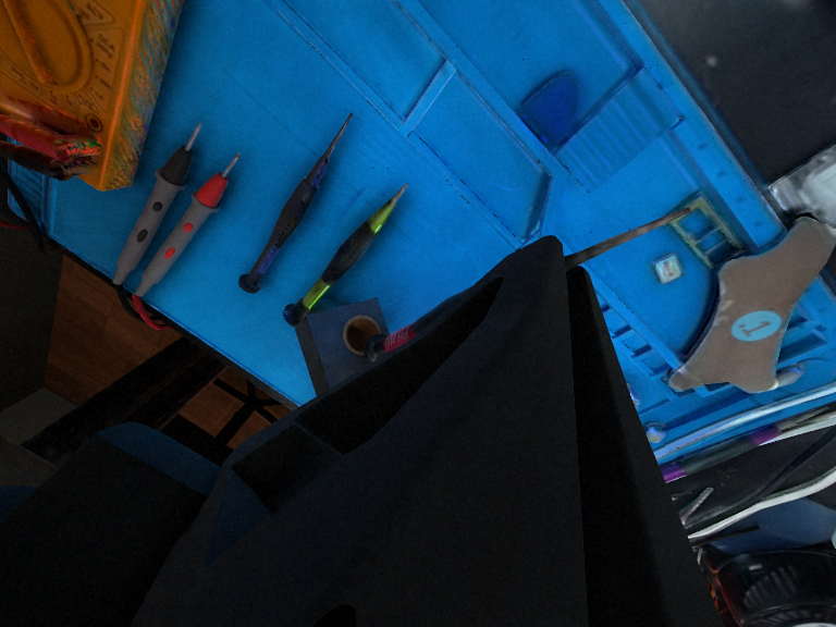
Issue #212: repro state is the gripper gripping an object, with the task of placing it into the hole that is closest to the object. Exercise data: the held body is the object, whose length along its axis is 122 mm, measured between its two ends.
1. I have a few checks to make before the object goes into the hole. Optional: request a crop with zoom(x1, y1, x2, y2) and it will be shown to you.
zoom(320, 290, 450, 420)
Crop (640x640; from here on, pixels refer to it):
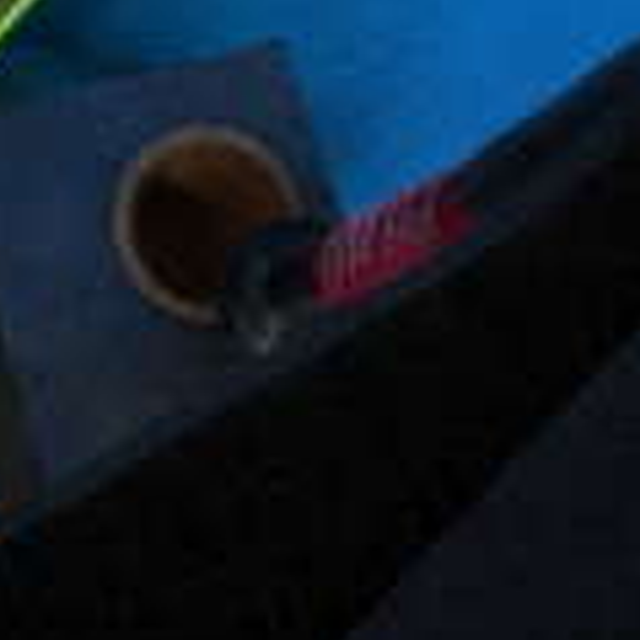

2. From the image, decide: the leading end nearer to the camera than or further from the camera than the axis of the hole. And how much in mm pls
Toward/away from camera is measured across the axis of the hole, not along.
1.8 mm further
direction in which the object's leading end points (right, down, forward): [-0.53, 0.29, 0.80]
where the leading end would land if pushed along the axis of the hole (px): [265, 304]
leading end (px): [278, 299]
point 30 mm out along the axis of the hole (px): [329, 164]
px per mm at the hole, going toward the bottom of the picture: 10.0
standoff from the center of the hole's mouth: 3.6 mm
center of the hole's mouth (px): [213, 222]
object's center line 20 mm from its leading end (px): [374, 257]

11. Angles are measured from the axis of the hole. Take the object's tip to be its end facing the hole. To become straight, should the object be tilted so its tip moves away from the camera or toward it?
It should be tilted so its tip moves away from the camera.

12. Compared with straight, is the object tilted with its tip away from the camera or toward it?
It's tilted with its tip toward the camera.
